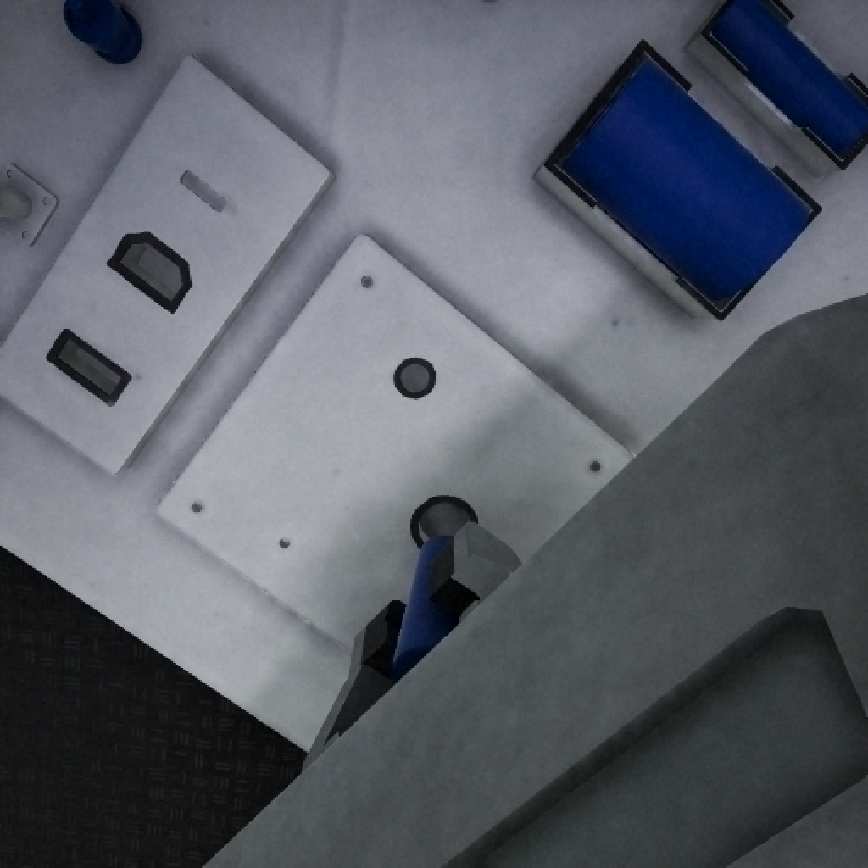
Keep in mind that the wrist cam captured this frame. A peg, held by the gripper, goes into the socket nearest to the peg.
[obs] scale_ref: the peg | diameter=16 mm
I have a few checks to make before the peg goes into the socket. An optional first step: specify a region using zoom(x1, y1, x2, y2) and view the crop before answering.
zoom(320, 430, 590, 700)
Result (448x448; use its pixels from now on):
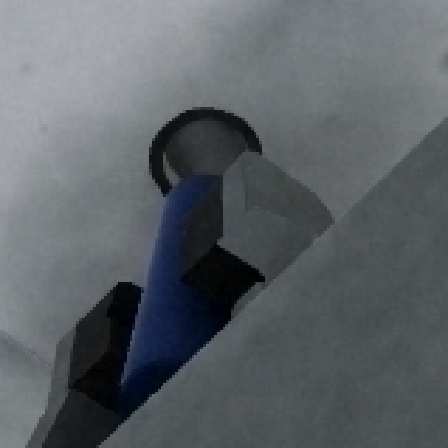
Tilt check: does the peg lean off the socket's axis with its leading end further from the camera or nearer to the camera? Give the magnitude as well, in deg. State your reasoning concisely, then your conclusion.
If it were straight, the peg would be seen about 24° from end-on
It's seen about 31° from end-on
Its rear end leans 31 - 24 = 7° further from the camera, so its leading end points nearer to the camera
=> 7° nearer
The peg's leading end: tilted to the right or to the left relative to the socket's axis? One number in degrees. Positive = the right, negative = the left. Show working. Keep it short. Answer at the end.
Leading end at (209, 214)
30 mm back along its center line: (192, 321)
If it were straight, that would be at (210, 302)
The difference has a component of 18.1 px to the left
At about 6.97 px/mm, that's 18.1 / 6.97 = 2.6 mm
Its rear end leans asin(2.6 / 30) = 5° that way, so its leading end points to the right
=> +5
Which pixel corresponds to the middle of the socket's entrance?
(207, 161)
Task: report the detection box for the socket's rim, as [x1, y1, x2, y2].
[163, 119, 251, 202]
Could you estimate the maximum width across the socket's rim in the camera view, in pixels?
89
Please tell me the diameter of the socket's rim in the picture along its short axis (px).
82
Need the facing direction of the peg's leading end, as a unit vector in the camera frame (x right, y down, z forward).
[0.10, -0.33, 0.94]
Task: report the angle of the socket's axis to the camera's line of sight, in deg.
22
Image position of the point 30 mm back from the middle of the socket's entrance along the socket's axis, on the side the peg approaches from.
(208, 228)
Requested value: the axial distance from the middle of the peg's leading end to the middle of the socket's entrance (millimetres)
24.1
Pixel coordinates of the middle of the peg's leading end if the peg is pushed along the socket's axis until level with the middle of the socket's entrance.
(208, 161)
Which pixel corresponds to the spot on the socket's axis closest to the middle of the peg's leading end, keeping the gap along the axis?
(208, 213)
